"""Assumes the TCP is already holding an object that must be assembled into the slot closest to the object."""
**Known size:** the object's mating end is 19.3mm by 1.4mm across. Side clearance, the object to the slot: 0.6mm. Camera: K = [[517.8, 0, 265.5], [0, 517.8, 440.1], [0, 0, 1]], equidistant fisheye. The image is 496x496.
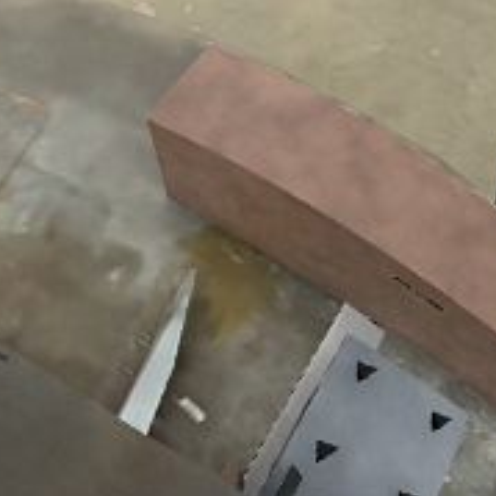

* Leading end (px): (365, 317)
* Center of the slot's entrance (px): (419, 294)
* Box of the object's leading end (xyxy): [344, 301, 385, 332]
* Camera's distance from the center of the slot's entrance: 18.0 cm
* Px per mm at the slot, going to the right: 2.9
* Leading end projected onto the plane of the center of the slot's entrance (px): (389, 278)
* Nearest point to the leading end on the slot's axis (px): (396, 333)
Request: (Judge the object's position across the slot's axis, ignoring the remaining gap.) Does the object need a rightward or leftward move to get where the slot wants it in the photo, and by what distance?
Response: Rightward, 11.7 mm
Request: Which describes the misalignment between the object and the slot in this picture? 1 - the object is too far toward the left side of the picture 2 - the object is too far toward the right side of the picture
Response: 1
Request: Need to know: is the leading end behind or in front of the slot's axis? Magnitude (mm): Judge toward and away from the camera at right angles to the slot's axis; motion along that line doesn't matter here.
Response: Unclear from this view: probably between 7.0 mm in front and 4.0 mm behind. I'd look again from closer, or from another side.
